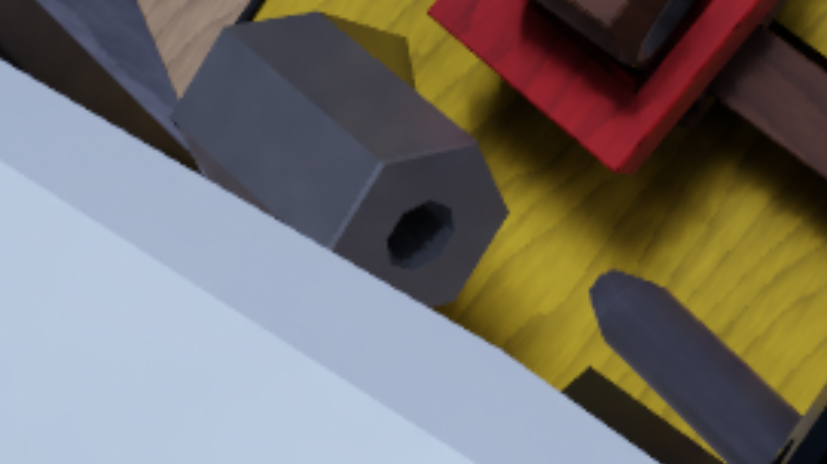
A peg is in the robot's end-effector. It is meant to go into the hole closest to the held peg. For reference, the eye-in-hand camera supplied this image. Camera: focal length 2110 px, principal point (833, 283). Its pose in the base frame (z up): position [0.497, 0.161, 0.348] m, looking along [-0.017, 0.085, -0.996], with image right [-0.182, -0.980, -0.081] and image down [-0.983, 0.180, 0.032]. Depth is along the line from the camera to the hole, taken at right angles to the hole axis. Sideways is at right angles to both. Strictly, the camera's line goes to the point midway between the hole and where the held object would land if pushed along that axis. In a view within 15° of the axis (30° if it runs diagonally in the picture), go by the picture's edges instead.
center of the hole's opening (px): (420, 235)
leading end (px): (606, 286)
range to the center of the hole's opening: 21.9 cm
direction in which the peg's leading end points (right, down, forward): [-0.60, -0.52, 0.61]
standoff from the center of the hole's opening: 0.0249 m
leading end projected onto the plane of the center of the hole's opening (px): (455, 161)
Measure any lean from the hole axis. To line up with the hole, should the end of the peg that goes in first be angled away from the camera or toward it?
toward
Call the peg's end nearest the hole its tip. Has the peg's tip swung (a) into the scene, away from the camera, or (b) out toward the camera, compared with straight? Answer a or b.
a
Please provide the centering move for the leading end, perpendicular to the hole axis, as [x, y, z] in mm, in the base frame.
[-6.7, 5.4, -1.6]
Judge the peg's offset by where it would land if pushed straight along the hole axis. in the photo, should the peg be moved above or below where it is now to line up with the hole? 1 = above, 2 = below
2
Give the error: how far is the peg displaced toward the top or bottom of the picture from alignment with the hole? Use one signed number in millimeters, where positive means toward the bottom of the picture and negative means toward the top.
-8.0 mm
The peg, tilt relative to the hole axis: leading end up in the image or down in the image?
up
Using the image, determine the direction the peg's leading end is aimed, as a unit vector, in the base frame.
[0.61, 0.55, -0.58]
